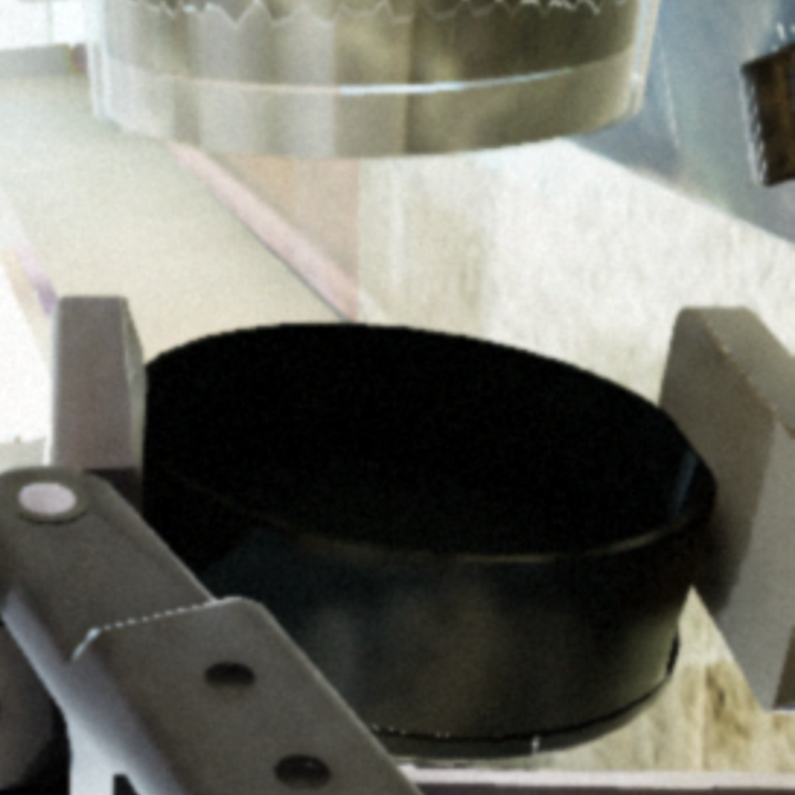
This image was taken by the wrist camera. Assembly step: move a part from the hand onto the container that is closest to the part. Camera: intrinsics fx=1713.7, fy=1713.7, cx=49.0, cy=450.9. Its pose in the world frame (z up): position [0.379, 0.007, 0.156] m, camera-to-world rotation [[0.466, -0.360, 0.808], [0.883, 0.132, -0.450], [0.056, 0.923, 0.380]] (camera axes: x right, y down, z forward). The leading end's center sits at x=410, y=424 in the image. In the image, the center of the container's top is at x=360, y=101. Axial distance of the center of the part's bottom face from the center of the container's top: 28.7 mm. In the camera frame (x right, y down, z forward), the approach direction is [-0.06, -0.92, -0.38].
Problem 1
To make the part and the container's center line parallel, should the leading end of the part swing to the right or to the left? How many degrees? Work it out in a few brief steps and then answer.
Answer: Leading end at x=410, y=424
10 mm back along its center line: x=395, y=519
If it were straight, that would be at x=407, y=521
The difference has a component of 12.4 px to the left
At about 10.72 px/mm, that's 12.4 / 10.72 = 1.2 mm
Its back end leans asin(1.2 / 10) = 7° that way, so its leading end points to the right
Final answer: 7° left
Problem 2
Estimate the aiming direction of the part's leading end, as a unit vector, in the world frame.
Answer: [0.01, 0.12, -0.99]
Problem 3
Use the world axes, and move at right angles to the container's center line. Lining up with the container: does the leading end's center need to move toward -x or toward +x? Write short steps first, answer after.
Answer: Move to the right ≈ -5.0 mm, along [0.30, 0.95, 0.00]
Move further from the camera ≈ 6.7 mm, along [0.95, -0.30, 0.00]
x: -5.0 × 0.3 + 6.7 × 0.95 = 4.9 mm
Final answer: +x
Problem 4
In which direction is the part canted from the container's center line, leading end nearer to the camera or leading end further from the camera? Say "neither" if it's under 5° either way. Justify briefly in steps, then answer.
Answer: Leading end at x=410, y=424
10 mm back along its center line: x=395, y=519
If it were straight, that would be at x=407, y=521
The difference has a component of 0.9 px further from the camera
At about 4.41 px/mm, that's 0.9 / 4.41 = 0.2 mm
Its back end leans asin(0.2 / 10) = 1° that way, so its leading end points nearer to the camera
Final answer: neither
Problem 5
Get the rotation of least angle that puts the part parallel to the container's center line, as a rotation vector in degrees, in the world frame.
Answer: [-7, 1, 0]
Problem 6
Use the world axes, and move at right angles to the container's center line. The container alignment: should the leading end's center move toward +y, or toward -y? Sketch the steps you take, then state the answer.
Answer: Move to the right ≈ -5.0 mm, along [0.30, 0.95, 0.00]
Move further from the camera ≈ 6.7 mm, along [0.95, -0.30, 0.00]
y: -5.0 × 0.95 + 6.7 × -0.3 = -6.8 mm
Final answer: -y
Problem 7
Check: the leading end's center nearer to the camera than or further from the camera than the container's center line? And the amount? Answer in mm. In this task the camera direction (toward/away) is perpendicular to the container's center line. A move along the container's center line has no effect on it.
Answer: 6.7 mm nearer
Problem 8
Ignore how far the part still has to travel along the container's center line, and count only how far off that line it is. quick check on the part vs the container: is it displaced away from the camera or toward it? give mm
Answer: toward the camera, 6.7 mm
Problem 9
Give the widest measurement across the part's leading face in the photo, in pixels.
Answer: 606
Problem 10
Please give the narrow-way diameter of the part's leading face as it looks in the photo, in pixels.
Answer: 231
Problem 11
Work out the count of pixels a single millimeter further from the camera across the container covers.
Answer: 2.2
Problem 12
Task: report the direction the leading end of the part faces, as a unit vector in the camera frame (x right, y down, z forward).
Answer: [0.05, -0.91, -0.42]
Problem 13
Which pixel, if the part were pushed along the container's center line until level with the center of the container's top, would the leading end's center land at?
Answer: x=418, y=115
